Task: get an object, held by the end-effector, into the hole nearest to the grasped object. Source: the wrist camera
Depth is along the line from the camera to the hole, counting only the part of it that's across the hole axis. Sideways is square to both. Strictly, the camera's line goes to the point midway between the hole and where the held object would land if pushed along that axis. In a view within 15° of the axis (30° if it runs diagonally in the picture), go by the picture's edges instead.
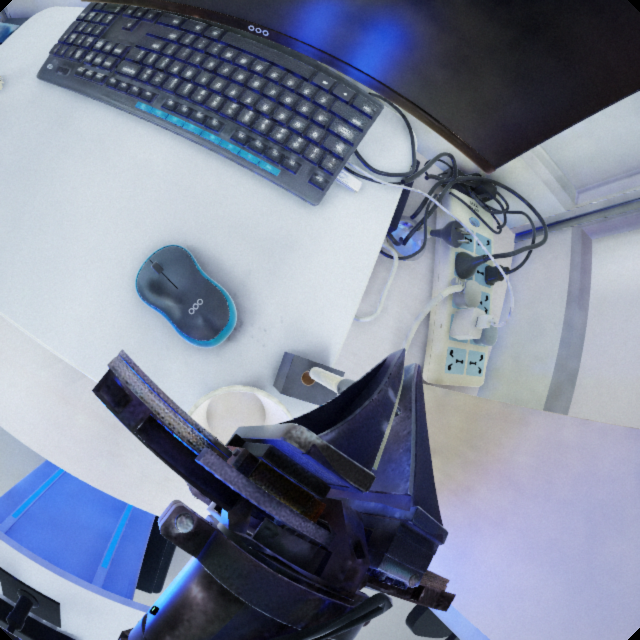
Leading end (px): (312, 371)
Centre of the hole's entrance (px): (308, 378)
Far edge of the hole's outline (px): (314, 381)
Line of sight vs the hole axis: 18 degrees
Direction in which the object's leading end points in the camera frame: [-0.26, 0.04, 0.96]
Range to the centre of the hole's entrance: 24.6 cm
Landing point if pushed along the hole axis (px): (311, 371)
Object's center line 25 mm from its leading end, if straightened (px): (322, 375)
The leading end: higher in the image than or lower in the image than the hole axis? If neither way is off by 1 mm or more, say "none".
Higher
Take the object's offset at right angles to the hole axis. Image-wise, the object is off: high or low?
High
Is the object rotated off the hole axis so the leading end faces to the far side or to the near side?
Far side
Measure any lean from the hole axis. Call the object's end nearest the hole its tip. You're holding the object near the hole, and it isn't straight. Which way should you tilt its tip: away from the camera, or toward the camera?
toward
